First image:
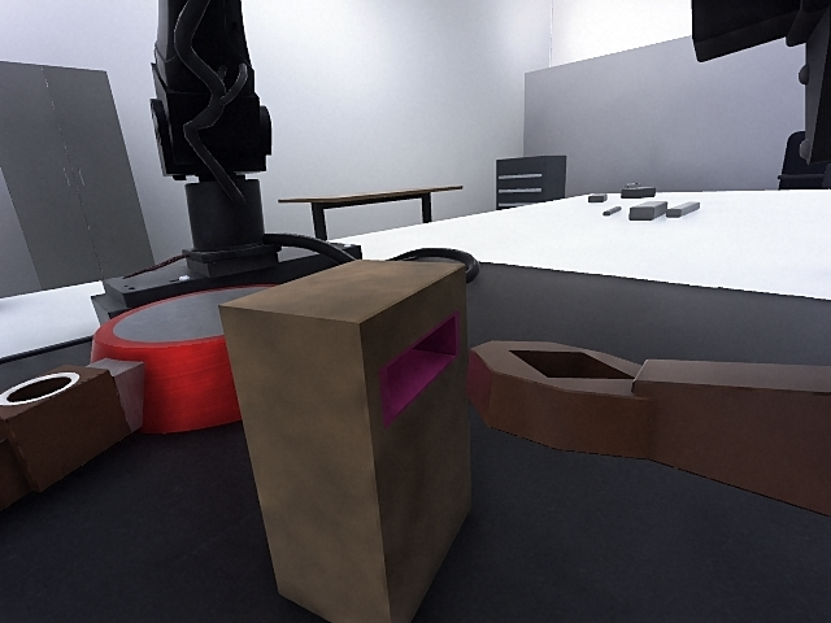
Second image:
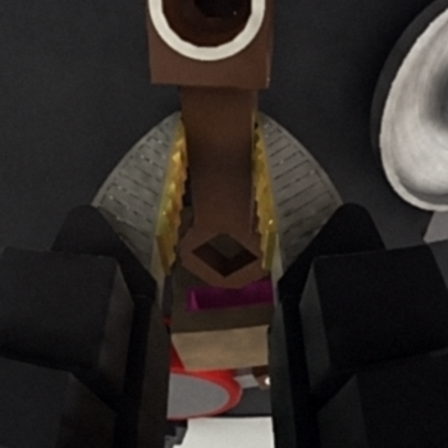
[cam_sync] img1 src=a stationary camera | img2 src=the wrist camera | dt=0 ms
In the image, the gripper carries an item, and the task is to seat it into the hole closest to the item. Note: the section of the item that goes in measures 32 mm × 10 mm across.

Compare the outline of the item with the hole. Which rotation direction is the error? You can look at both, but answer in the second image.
Clockwise

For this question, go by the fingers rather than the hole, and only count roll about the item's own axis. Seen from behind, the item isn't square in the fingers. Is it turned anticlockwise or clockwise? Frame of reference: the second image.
clockwise

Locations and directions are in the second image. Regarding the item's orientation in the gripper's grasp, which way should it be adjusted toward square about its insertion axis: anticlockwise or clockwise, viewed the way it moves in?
Anticlockwise

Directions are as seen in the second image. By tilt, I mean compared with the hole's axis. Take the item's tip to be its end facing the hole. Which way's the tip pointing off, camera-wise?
Toward the camera.

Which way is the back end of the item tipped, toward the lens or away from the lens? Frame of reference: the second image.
Away from the lens

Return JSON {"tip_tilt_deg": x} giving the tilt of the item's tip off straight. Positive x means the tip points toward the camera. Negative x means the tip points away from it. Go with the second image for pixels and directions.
{"tip_tilt_deg": 1.6}

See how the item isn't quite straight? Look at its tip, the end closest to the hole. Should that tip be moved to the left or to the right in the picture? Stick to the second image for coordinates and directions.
Right

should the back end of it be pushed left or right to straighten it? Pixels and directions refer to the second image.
left

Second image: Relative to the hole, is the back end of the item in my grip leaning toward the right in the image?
Yes

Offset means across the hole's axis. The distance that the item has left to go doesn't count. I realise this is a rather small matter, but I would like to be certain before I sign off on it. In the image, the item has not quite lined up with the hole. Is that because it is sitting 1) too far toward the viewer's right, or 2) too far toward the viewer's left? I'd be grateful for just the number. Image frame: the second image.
2

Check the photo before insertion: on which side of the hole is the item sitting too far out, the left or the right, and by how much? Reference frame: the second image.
The left, 0.8 mm
